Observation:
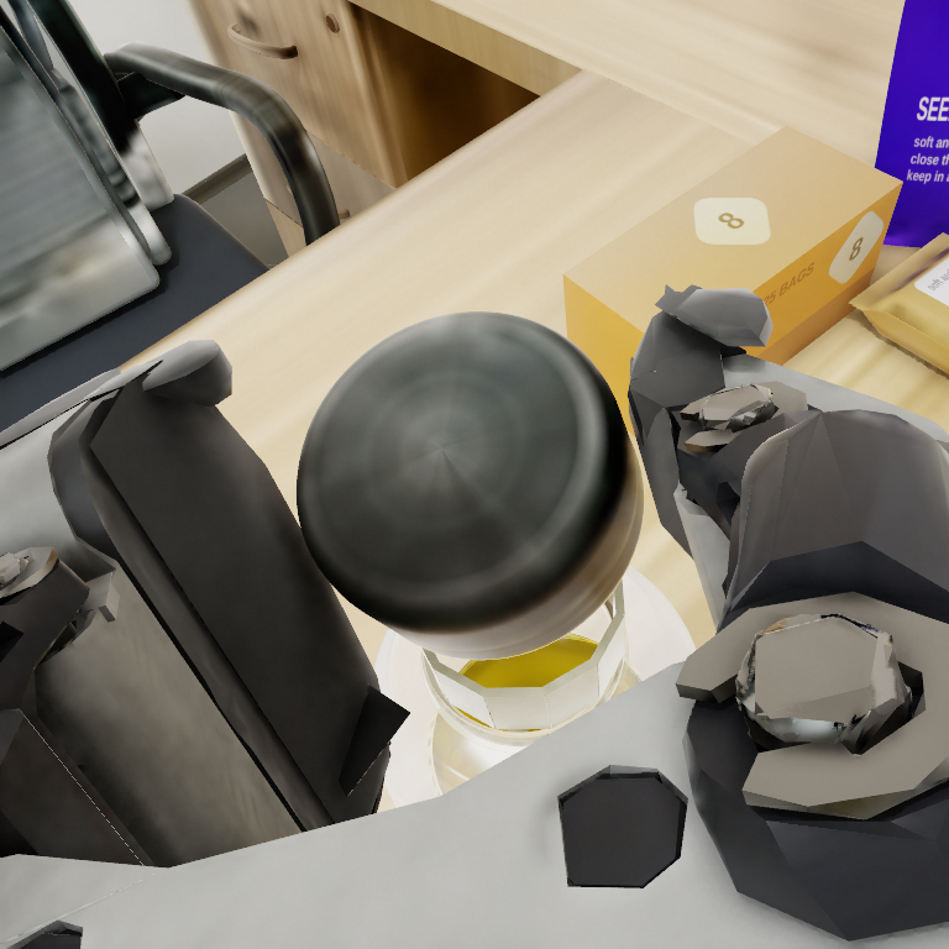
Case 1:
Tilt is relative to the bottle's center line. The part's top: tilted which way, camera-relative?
Toward the camera.
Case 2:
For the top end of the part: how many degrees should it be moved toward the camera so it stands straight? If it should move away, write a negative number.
-8°
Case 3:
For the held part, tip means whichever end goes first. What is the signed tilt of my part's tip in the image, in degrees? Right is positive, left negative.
11°
